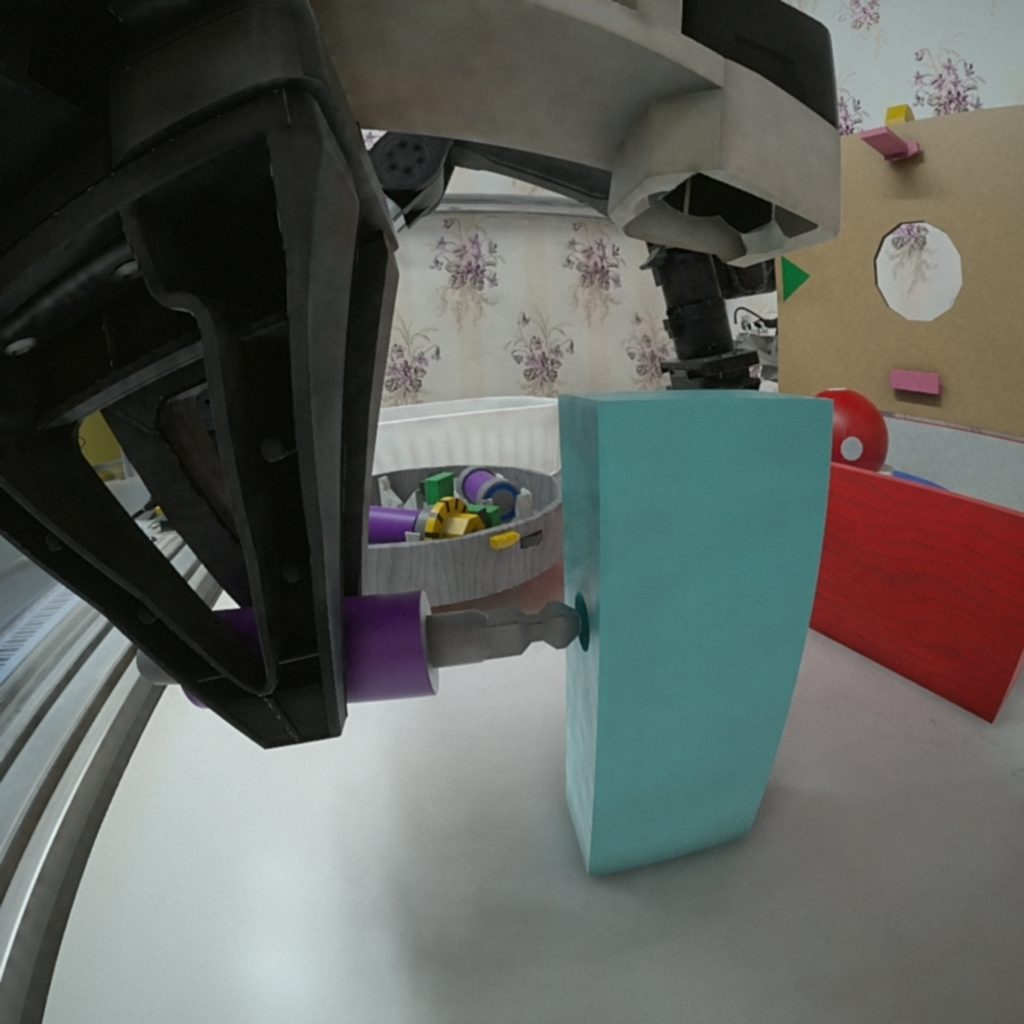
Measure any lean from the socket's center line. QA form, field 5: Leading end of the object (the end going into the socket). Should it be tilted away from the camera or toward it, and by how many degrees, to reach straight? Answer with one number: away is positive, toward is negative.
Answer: 2°
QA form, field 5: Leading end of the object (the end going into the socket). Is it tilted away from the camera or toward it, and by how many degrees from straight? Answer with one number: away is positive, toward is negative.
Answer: -2°
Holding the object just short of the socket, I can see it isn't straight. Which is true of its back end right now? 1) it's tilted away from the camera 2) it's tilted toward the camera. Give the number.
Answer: 1
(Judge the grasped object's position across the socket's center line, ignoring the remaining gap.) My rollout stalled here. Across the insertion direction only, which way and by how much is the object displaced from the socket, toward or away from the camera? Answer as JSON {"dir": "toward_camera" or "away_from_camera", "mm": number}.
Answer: {"dir": "toward_camera", "mm": 1.5}
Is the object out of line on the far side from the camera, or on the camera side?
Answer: On the camera side, 1.5 mm.
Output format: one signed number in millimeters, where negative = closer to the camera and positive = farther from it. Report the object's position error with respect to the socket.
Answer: -1.5
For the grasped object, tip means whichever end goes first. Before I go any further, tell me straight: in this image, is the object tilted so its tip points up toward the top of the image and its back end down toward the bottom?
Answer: Yes
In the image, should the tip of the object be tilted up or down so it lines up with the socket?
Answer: down
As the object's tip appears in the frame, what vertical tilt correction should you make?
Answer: Tip tilted down
